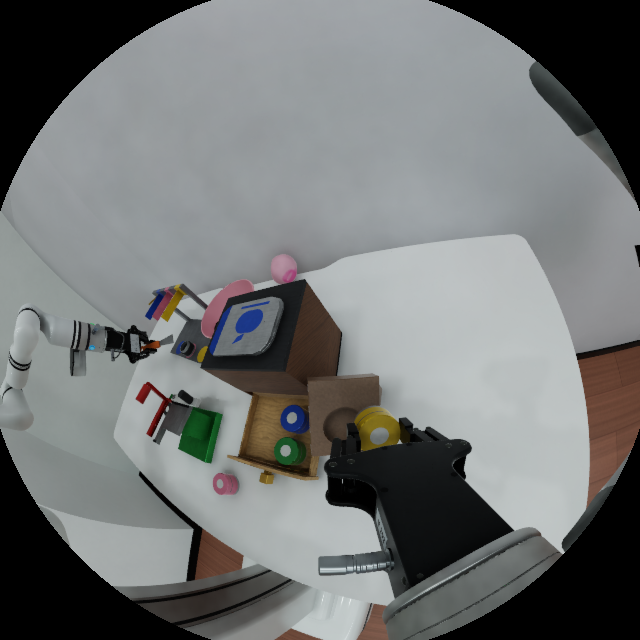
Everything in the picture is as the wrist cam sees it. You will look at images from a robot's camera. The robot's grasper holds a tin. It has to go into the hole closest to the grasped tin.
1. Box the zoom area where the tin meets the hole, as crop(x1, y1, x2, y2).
crop(310, 350, 460, 500)
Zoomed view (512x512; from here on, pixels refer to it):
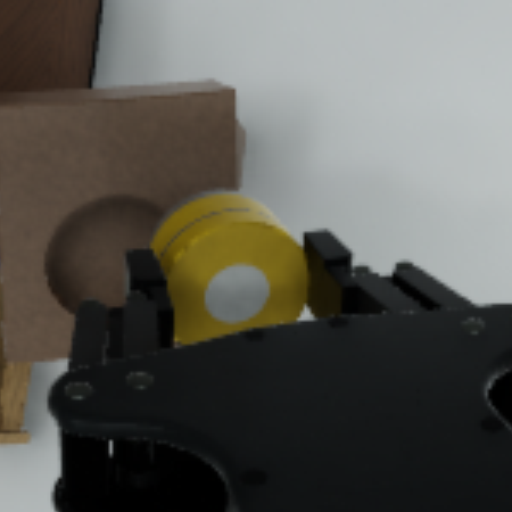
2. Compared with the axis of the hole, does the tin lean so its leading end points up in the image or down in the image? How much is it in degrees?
3° up
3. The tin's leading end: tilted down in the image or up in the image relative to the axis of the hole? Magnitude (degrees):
3° up
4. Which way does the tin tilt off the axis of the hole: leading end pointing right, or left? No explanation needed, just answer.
right
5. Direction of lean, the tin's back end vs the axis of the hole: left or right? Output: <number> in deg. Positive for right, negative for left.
-5
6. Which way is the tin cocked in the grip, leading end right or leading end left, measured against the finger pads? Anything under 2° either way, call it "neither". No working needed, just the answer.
neither
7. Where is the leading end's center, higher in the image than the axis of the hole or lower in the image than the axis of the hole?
higher
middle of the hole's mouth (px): (115, 262)
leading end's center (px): (214, 253)
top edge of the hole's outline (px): (117, 195)
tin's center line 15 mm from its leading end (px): (226, 274)
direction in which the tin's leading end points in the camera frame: [0.01, 0.05, 1.00]
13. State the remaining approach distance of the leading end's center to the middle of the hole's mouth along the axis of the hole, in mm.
Can't tell exactly at this size: probably 10 to 36 mm. A closer look would help.
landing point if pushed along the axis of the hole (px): (183, 220)
